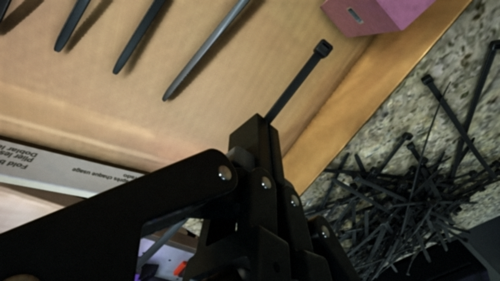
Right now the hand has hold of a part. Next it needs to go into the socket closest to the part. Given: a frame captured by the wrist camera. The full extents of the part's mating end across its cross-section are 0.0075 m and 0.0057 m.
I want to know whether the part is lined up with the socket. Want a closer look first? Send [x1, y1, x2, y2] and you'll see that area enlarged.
[270, 0, 390, 120]
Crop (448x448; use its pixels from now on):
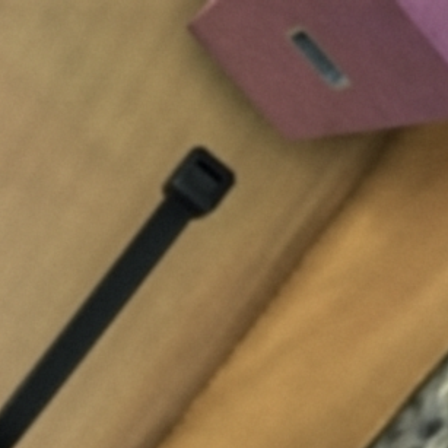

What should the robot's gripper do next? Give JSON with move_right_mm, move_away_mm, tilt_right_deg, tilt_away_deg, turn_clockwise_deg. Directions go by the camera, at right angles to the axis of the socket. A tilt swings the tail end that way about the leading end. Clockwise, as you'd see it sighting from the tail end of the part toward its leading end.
{"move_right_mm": 0.1, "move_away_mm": 1.6, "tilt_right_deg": -4, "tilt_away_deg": 11, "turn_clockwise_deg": 4}

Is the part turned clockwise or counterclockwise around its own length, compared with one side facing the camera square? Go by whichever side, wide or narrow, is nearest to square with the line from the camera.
clockwise

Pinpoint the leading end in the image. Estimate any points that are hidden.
(215, 162)

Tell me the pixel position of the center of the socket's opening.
(318, 58)

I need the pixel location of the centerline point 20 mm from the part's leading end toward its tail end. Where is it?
(112, 282)

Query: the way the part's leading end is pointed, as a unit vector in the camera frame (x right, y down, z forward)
[0.64, -0.75, -0.16]

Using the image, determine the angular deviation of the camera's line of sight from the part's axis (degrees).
72

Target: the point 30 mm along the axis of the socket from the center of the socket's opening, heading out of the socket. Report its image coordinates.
(139, 239)

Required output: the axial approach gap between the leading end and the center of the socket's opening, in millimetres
17

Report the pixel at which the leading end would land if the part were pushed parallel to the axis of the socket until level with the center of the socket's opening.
(320, 55)
